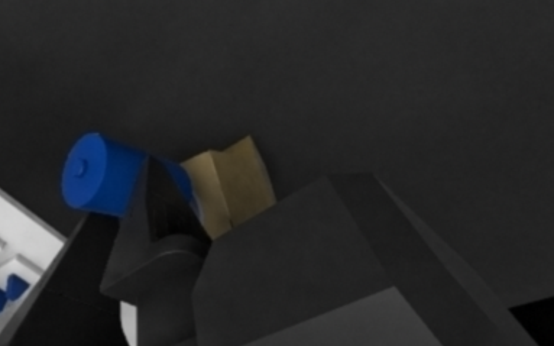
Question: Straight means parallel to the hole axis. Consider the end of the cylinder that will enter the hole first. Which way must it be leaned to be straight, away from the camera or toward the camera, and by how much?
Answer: Away from the camera, 1.5°
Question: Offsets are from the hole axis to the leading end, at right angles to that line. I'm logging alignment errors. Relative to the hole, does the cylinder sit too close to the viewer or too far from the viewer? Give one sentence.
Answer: It sits too close to the viewer.
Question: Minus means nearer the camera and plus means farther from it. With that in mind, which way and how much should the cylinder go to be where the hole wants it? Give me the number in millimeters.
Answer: +3 mm
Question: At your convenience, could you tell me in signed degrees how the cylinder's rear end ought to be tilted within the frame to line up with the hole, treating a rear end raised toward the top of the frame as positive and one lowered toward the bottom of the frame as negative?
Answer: -9.7°
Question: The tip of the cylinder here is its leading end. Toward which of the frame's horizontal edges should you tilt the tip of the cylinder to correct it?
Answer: Toward the top edge
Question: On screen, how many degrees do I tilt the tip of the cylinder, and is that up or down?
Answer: 9.7°, up
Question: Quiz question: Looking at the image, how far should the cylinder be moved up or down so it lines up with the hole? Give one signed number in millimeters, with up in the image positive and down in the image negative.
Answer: -12 mm
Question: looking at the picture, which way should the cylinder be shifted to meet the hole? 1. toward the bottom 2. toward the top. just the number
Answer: 1
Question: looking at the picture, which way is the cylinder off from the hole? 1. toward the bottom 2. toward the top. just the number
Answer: 2
